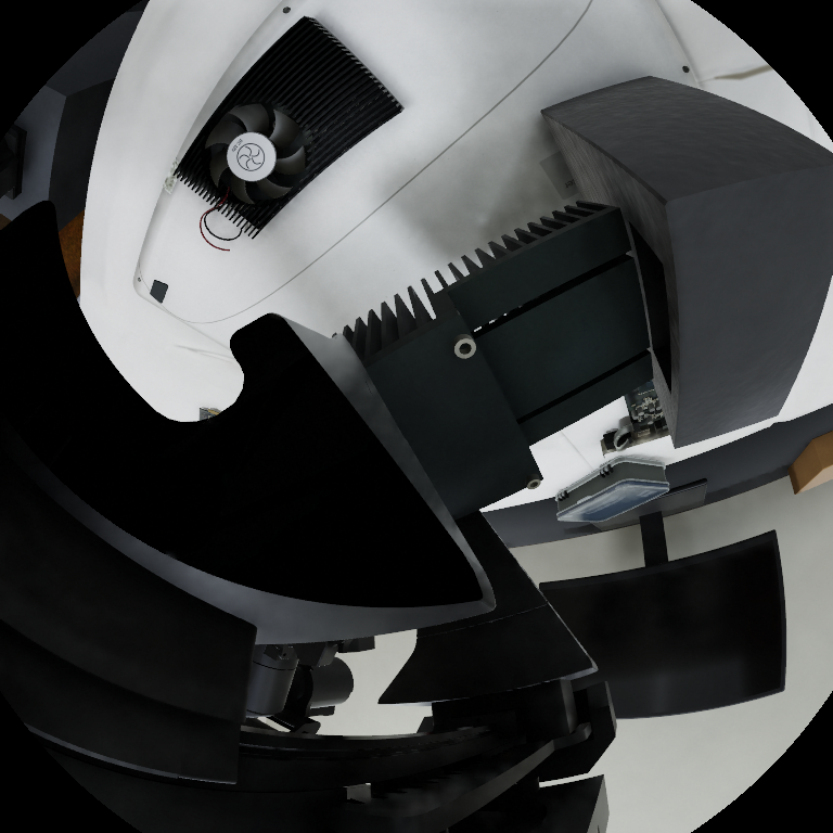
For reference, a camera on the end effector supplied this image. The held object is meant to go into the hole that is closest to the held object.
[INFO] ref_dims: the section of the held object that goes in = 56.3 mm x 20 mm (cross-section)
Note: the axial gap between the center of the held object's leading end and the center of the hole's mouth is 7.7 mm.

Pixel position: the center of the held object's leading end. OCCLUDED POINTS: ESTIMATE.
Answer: (623, 291)
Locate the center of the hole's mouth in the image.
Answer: (657, 317)
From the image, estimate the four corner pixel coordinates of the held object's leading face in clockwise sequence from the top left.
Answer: (578, 200), (619, 207), (653, 378), (621, 349)
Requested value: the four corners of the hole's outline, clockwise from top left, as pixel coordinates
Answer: (628, 220), (662, 264), (671, 395), (652, 349)
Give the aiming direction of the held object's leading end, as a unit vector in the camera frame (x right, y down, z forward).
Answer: [0.86, -0.45, -0.24]
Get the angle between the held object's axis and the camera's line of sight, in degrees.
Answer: 64°
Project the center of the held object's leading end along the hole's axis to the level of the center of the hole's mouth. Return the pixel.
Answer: (646, 284)
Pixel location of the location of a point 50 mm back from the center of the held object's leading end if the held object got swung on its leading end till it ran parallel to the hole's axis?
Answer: (479, 344)
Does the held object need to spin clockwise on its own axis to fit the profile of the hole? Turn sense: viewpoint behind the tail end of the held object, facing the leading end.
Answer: Yes
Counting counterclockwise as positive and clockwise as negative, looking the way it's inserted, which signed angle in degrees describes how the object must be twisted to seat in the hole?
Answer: -13°
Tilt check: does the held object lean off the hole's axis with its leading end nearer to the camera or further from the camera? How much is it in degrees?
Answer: Further, 18°
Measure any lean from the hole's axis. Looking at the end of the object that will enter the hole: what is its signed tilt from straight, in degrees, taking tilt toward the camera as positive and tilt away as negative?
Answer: -18°
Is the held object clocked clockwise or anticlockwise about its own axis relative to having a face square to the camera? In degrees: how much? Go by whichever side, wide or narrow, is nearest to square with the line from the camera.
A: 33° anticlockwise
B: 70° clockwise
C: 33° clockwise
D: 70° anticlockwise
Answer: C
